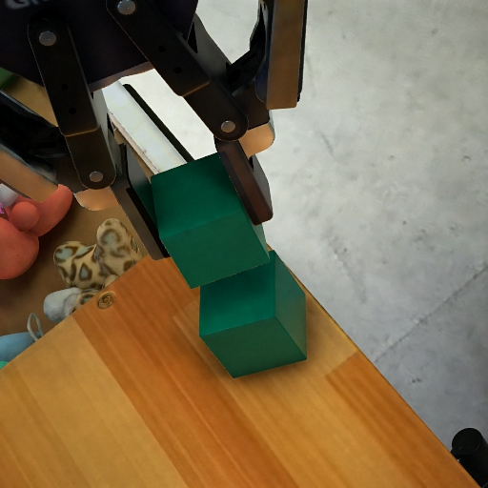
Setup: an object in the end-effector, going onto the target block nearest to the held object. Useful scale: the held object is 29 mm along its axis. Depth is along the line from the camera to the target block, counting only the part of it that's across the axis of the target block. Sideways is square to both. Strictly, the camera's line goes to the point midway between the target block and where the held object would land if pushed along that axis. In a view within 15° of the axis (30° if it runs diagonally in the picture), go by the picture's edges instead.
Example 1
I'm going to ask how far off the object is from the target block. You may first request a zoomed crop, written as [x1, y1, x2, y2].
[120, 130, 360, 370]
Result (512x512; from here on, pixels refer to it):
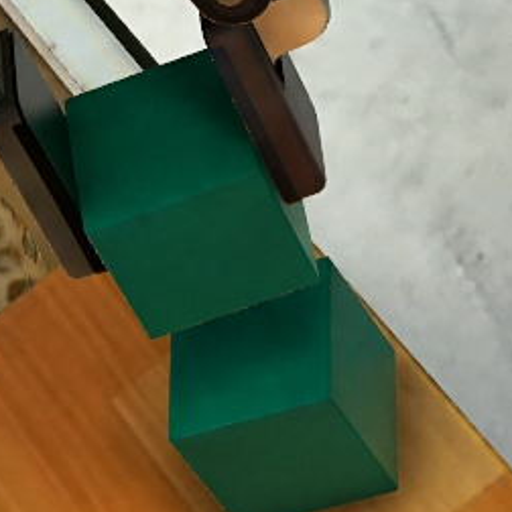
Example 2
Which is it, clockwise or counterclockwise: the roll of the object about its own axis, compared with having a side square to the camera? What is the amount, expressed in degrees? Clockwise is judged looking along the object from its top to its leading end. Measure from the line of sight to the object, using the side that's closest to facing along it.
Clockwise, 14°
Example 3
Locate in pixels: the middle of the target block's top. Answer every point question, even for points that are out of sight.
(248, 346)
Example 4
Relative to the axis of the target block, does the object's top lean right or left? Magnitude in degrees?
Right, 5°
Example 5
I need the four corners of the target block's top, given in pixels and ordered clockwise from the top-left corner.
(169, 297), (329, 252), (330, 398), (165, 442)
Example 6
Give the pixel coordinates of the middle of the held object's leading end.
(222, 245)
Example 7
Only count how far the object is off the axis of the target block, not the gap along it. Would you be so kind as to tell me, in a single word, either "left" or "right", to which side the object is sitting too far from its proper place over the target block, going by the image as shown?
right
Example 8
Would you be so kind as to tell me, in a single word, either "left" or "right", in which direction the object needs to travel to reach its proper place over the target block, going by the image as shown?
left
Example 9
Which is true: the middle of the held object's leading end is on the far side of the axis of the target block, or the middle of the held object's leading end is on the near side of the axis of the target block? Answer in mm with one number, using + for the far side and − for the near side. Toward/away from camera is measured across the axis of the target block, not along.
2.2
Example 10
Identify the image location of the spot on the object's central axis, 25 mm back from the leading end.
(168, 149)
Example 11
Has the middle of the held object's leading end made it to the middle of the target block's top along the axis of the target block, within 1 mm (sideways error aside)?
No
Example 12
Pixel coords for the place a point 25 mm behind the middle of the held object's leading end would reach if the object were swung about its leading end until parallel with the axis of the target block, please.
(154, 153)
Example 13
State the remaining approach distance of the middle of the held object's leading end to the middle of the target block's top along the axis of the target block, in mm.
20.0 mm
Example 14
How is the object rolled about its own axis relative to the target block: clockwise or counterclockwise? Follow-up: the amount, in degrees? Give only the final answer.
Counterclockwise, 9°
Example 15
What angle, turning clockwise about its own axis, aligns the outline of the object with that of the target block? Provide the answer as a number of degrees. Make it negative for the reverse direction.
9
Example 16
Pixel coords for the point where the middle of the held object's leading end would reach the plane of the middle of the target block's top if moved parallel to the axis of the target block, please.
(274, 315)
